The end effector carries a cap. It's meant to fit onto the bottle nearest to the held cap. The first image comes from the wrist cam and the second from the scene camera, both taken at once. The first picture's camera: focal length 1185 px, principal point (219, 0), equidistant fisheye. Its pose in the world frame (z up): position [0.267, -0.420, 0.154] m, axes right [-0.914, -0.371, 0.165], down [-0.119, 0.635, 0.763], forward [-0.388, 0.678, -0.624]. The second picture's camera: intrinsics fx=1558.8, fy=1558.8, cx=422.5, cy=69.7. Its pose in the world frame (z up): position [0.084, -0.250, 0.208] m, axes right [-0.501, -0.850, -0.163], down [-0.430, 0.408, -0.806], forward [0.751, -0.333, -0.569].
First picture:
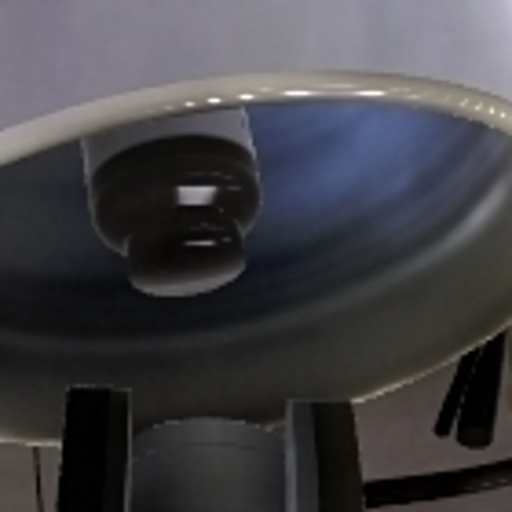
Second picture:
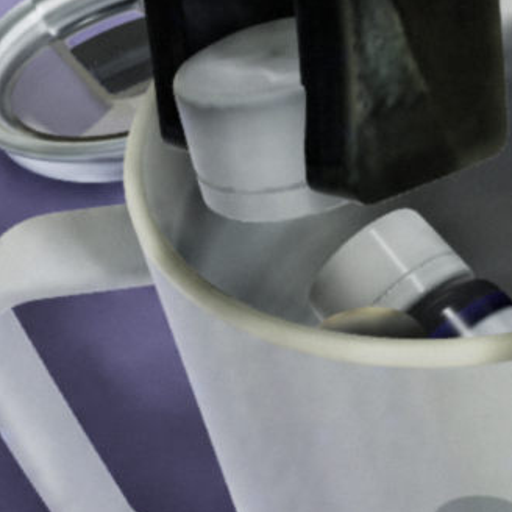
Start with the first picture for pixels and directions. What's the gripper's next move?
Tilt the cap's back end 9.1 deg to the right and 8.2 deg away from the viewer, pivoting on its leading end. Move the cap 1.5 mm to the right. Then push it straight on.
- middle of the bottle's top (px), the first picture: (188, 269)
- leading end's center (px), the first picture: (208, 454)
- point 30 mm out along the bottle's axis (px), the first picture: (225, 480)
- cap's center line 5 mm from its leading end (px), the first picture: (208, 490)
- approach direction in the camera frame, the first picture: [-0.17, -0.76, 0.62]
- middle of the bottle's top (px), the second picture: (360, 357)
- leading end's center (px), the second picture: (304, 170)
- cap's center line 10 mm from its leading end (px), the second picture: (280, 84)
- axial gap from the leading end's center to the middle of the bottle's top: 26.4 mm
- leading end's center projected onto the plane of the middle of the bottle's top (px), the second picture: (352, 349)
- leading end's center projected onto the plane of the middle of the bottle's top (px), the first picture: (176, 270)
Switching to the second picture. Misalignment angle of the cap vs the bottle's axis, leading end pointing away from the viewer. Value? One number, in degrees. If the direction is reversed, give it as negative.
-12.2
